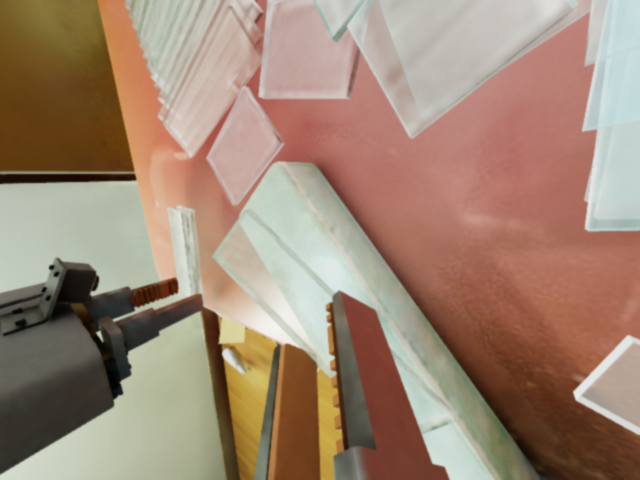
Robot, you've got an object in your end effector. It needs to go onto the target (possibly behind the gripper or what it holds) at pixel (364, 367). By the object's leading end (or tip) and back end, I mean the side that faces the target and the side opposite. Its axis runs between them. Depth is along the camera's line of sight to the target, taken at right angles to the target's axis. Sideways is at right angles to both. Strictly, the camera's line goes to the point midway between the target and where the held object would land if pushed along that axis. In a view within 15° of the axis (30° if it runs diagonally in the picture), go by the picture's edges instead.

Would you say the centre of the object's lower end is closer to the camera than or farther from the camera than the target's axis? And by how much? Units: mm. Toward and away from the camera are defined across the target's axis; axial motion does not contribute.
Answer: closer, 17.7 mm
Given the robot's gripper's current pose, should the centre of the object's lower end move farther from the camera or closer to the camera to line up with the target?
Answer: farther
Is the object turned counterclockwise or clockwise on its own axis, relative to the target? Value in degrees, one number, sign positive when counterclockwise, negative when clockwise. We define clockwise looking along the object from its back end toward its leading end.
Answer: 6
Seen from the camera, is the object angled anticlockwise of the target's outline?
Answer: Yes
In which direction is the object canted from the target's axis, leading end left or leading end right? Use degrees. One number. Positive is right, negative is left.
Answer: -15
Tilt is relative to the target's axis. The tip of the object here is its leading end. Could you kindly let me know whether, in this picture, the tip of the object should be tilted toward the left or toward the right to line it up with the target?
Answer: The tip should be tilted toward the right.
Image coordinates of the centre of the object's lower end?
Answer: (325, 325)
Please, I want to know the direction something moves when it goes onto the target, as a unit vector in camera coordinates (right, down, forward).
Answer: [0.59, -0.22, 0.77]
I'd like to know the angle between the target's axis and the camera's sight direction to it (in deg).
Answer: 48°
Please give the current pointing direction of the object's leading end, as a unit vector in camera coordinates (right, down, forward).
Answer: [0.32, -0.27, 0.91]
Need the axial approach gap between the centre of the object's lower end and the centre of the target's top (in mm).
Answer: 16.1 mm
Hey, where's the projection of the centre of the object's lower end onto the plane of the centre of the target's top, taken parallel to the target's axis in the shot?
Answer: (347, 306)
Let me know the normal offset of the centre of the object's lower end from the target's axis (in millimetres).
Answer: 27.4 mm
